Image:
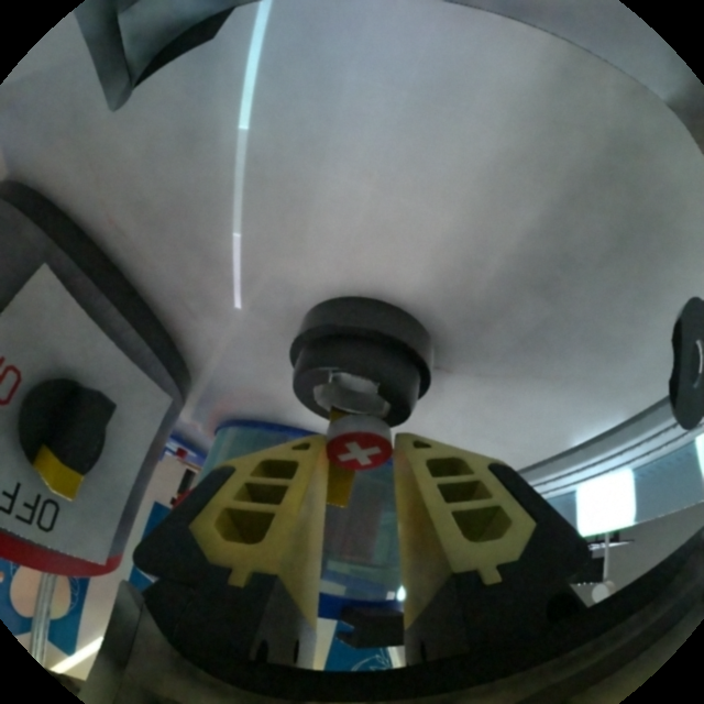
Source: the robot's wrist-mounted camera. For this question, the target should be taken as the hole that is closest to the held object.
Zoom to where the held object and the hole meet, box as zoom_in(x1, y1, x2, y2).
zoom_in(240, 280, 430, 470)
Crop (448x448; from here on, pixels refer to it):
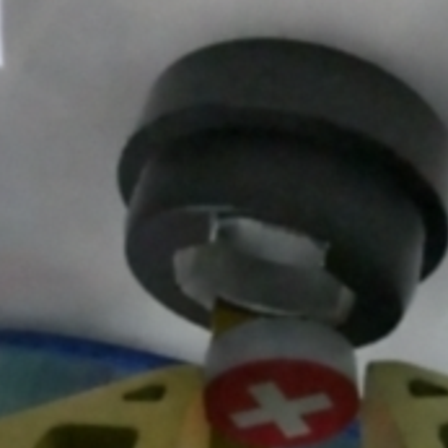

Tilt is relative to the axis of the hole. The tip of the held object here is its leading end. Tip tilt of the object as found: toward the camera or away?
As found, the tip is tilted 16° away from the camera.

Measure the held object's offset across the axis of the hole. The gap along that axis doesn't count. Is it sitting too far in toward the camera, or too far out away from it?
Too far out away from it

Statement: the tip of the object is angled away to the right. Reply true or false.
false

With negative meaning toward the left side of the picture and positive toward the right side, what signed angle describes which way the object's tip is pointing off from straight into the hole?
-11°

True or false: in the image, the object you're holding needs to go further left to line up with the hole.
True

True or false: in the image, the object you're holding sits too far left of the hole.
False

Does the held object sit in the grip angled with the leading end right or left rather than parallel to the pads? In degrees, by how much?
0°
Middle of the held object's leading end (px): [280, 364]
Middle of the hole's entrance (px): [261, 286]
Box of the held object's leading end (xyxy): [204, 315, 356, 405]
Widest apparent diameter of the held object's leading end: 153 px
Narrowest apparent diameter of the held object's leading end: 90 px
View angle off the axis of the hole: 63°
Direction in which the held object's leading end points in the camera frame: [0.00, -0.62, 0.78]
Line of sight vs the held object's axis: 54°
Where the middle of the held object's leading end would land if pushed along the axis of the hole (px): [291, 315]
